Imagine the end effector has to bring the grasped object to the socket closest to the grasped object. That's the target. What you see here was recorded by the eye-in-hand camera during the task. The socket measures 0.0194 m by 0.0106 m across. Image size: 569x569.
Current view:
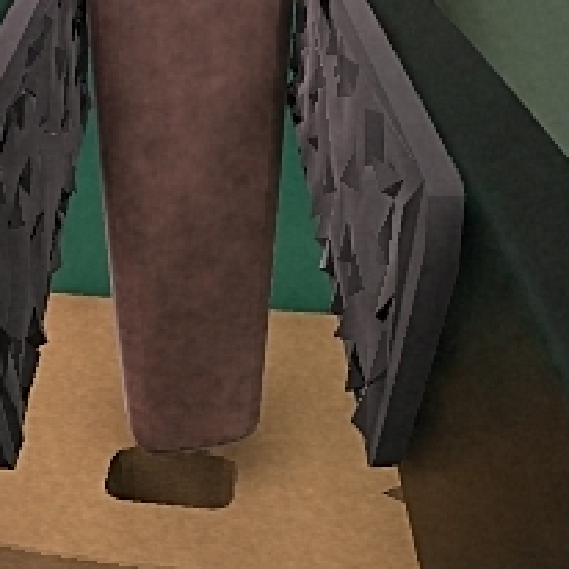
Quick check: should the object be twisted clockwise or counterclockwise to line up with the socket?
clockwise
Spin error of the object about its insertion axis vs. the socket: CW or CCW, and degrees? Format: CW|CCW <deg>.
CCW 19.9
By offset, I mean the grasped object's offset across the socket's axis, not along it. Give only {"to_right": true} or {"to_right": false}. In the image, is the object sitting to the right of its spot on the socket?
{"to_right": true}
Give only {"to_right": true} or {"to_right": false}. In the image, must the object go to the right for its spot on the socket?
{"to_right": false}
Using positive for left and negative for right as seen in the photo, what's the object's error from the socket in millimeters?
-3.4 mm
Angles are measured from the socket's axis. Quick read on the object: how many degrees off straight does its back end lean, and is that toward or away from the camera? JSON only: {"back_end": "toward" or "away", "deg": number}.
{"back_end": "away", "deg": 1.5}
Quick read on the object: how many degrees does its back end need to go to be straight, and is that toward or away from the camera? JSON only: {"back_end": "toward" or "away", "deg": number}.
{"back_end": "toward", "deg": 1.5}
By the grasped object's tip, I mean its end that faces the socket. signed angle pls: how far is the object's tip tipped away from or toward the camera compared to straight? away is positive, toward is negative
-1.5°
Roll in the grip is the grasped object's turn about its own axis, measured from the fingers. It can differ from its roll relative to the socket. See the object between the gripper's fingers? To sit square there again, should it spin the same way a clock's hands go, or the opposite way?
It should spin the same way as a clock's hands, by 11.9°.
